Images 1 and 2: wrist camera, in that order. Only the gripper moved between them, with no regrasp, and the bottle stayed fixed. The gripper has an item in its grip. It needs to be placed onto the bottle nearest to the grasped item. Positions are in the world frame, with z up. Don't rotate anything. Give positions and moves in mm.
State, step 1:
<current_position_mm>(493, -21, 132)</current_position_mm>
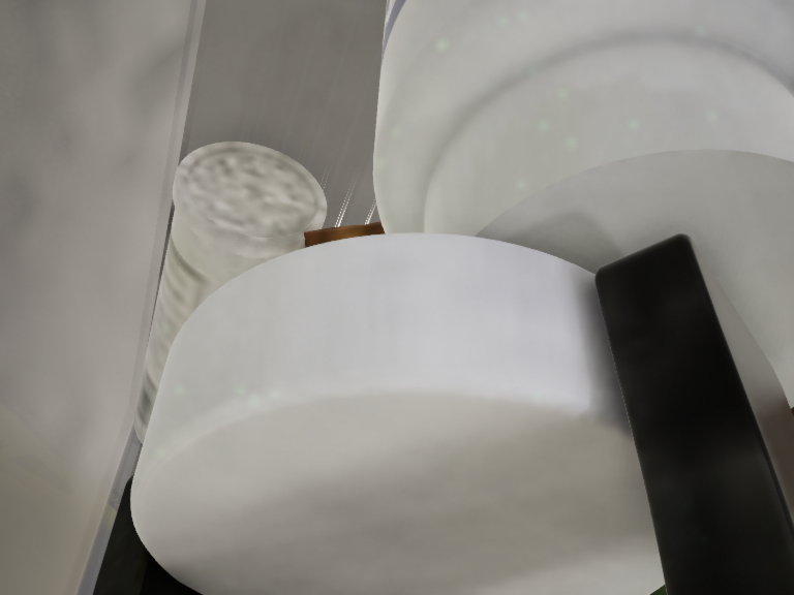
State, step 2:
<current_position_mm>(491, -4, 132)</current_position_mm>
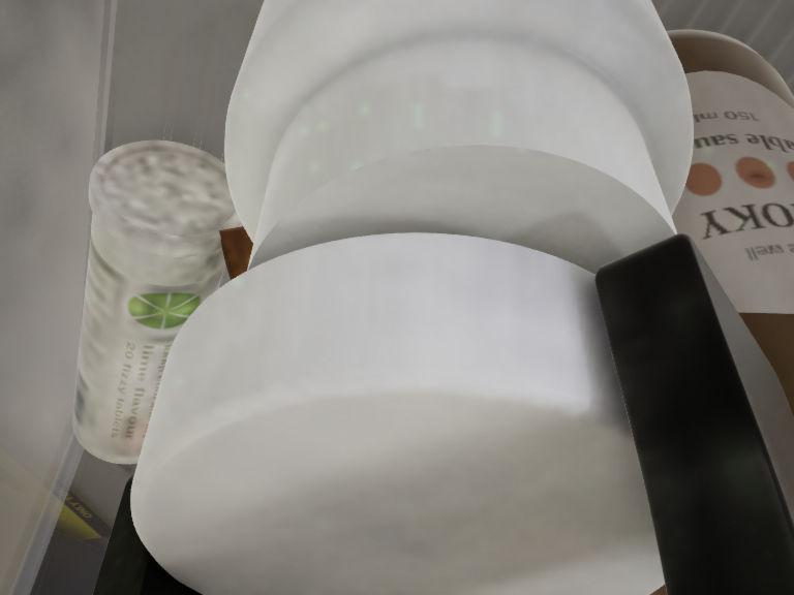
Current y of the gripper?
-4

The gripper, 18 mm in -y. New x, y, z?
(491, -22, 132)
